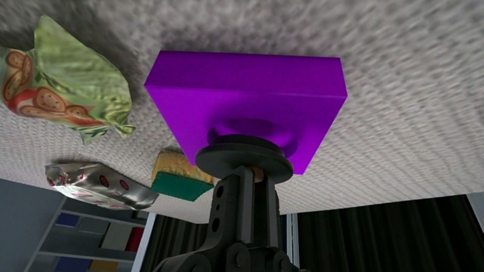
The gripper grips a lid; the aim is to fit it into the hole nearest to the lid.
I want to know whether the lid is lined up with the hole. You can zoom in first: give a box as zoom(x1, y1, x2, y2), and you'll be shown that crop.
zoom(140, 40, 310, 210)
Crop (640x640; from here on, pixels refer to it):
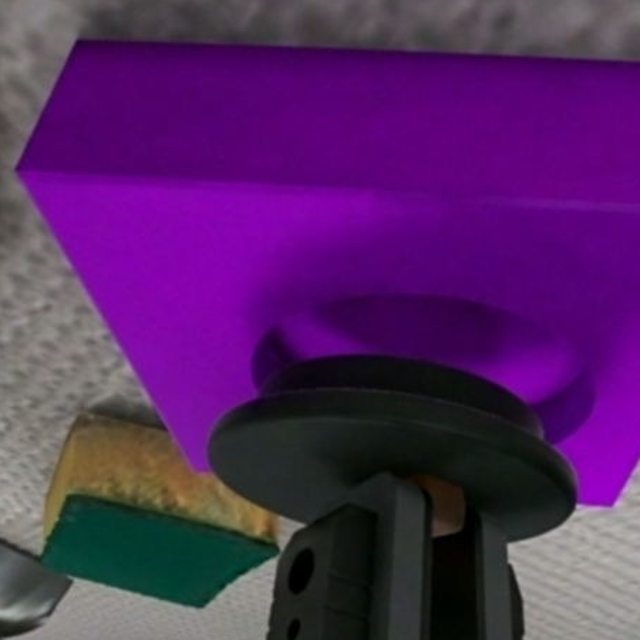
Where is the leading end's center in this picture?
(397, 422)
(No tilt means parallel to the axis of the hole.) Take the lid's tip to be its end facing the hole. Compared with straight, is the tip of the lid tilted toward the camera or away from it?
The tip is tilted 3° toward the camera.
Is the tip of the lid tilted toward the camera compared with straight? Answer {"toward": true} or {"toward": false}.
{"toward": true}
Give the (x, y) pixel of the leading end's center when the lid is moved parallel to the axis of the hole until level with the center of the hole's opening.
(403, 370)
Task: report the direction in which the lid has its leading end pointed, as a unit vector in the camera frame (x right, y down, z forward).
[0.13, -0.88, 0.46]
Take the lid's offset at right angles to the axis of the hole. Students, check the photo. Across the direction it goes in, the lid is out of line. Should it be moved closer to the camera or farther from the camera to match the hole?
Farther
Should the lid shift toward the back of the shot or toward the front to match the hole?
Toward the back
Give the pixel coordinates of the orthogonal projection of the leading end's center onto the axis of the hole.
(415, 445)
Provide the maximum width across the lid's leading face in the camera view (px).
288 px
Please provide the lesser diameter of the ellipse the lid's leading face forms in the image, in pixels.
117 px
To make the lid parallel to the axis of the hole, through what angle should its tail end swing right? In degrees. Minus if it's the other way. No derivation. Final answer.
2
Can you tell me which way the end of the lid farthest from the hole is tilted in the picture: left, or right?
Left
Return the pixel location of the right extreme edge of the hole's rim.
(591, 412)
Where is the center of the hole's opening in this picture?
(420, 395)
